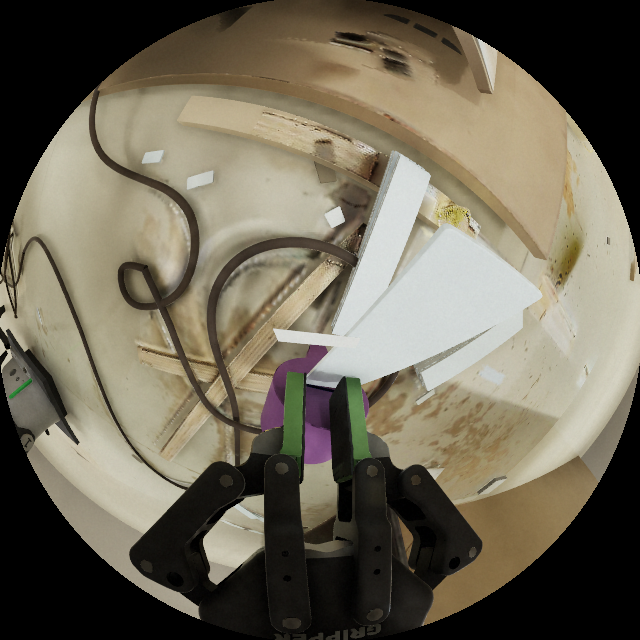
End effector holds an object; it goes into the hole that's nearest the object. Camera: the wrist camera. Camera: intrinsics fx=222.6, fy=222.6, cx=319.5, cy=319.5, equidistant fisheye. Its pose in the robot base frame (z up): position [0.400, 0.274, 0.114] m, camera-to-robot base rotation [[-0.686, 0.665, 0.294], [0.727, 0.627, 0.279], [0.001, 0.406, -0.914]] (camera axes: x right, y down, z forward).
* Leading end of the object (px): (325, 385)
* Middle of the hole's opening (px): (323, 388)
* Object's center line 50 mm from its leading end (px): (354, 368)
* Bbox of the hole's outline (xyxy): [299, 381, 346, 395]
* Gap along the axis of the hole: 1.8 mm
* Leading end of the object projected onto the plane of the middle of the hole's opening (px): (324, 387)

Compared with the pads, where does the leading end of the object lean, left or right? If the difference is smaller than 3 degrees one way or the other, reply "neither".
neither

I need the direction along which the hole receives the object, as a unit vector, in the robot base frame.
[0.92, 0.39, 0.00]

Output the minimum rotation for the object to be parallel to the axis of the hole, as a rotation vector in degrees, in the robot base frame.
[15, -37, -3]

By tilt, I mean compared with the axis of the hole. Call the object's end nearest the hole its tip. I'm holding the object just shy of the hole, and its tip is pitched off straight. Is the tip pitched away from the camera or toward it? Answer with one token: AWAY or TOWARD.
AWAY

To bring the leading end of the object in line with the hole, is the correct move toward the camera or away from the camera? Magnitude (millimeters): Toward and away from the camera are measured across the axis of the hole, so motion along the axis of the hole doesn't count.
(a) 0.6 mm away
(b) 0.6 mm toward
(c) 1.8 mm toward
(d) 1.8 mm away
c

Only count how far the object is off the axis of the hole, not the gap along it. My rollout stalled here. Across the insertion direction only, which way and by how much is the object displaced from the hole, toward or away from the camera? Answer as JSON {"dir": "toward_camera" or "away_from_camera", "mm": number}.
{"dir": "away_from_camera", "mm": 1.8}
